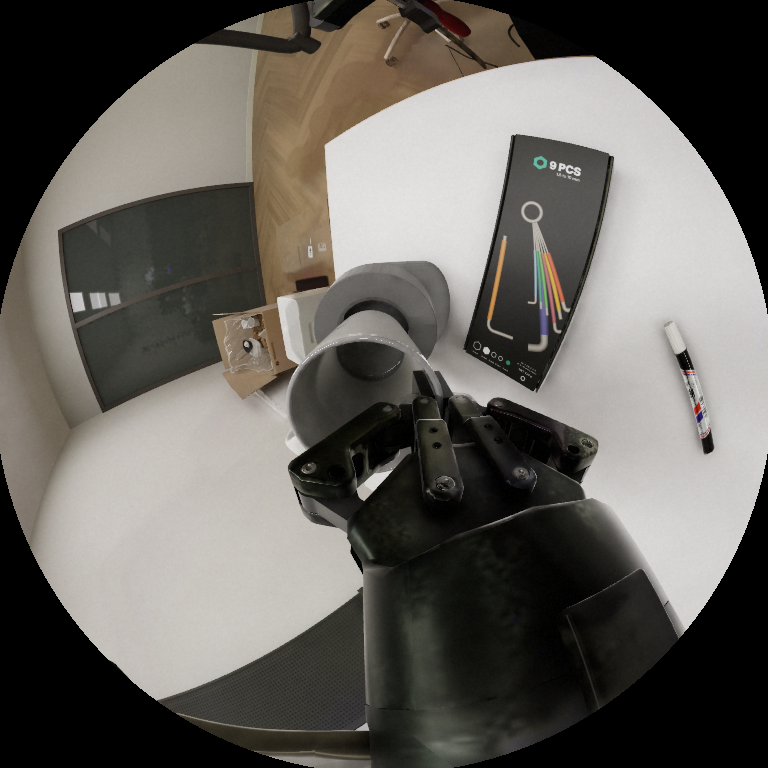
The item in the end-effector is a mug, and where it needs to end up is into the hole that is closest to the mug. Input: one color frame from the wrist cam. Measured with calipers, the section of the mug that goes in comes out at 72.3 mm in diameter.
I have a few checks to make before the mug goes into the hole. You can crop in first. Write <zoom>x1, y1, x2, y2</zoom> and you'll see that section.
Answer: <zoom>220, 260, 520, 560</zoom>
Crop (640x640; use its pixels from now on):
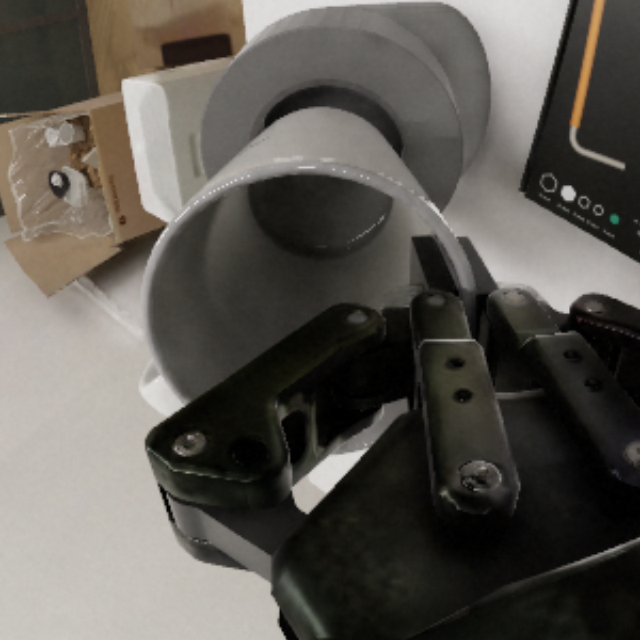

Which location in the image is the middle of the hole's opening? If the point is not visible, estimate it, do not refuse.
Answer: (329, 155)

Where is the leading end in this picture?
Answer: (321, 184)

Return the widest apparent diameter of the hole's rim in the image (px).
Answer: 149

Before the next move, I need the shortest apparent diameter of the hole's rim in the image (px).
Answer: 131

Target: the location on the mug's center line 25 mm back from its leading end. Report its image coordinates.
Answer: (319, 201)

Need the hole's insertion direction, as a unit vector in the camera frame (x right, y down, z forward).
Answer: [0.06, -0.61, 0.79]

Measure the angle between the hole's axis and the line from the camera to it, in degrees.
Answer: 27

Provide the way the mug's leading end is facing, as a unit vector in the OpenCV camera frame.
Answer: [-0.02, -0.41, 0.91]

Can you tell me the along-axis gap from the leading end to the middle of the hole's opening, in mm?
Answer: 28.0

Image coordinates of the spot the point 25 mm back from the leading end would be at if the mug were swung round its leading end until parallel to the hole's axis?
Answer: (315, 214)

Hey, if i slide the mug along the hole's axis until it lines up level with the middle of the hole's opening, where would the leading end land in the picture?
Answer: (327, 156)

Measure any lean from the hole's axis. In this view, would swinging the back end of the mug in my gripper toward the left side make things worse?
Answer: No

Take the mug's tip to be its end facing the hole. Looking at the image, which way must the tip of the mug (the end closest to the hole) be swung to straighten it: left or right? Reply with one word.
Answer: right

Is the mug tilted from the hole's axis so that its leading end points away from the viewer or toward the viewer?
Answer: away
